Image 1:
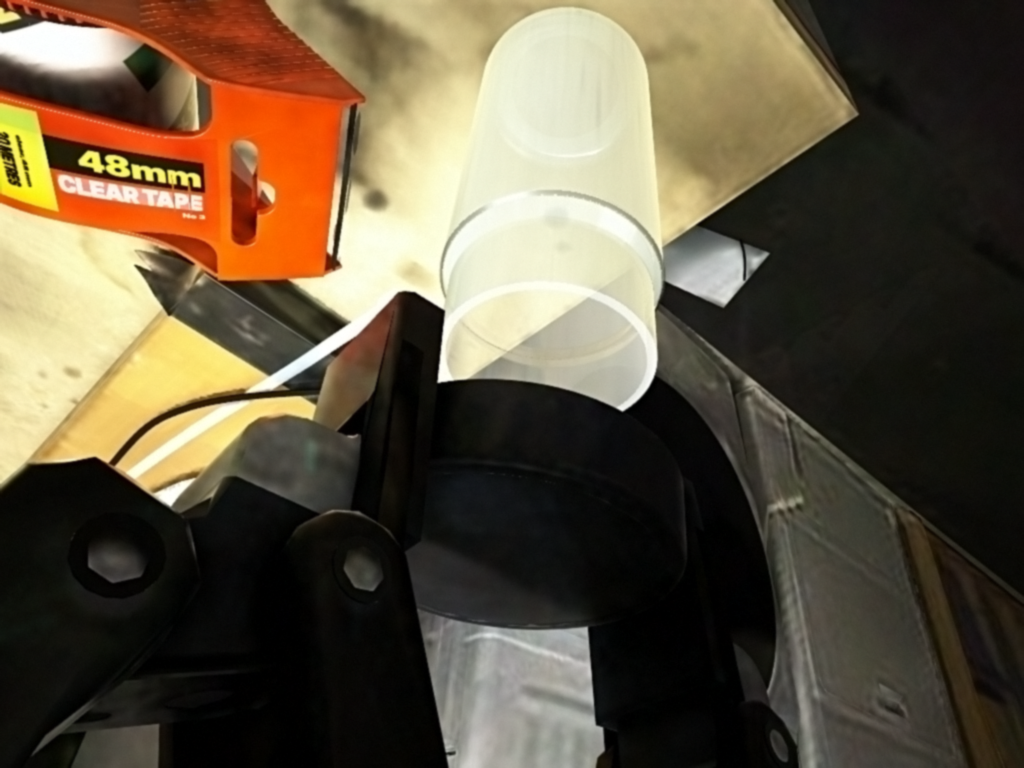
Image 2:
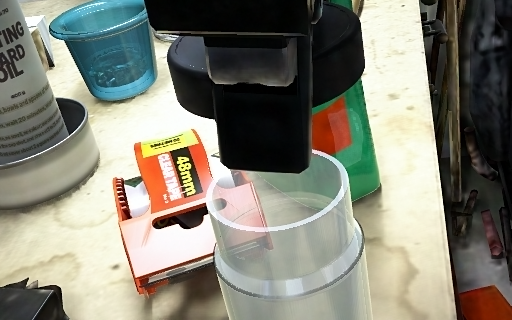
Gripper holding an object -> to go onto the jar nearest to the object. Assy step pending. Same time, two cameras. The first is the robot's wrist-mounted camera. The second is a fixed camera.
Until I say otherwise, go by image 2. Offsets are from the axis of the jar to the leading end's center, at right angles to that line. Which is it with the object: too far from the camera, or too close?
Too far from the camera, 7 mm.
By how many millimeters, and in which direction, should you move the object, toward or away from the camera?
7 mm toward the camera
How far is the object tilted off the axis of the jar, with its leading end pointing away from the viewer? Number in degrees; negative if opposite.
-1
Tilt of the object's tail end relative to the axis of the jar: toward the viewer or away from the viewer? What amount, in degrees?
1° away
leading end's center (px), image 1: (509, 487)
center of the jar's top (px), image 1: (545, 363)
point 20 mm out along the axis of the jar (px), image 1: (538, 453)
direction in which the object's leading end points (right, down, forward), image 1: [0.10, -0.76, 0.64]
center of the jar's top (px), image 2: (276, 185)
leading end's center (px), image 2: (269, 75)
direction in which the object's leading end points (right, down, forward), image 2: [0.18, 0.84, 0.51]
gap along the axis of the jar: 31 mm
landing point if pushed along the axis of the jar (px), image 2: (286, 171)
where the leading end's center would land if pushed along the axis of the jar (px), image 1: (524, 338)
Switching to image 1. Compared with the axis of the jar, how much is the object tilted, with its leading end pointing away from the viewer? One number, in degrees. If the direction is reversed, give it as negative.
0
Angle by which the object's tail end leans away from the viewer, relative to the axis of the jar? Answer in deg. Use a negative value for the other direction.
0
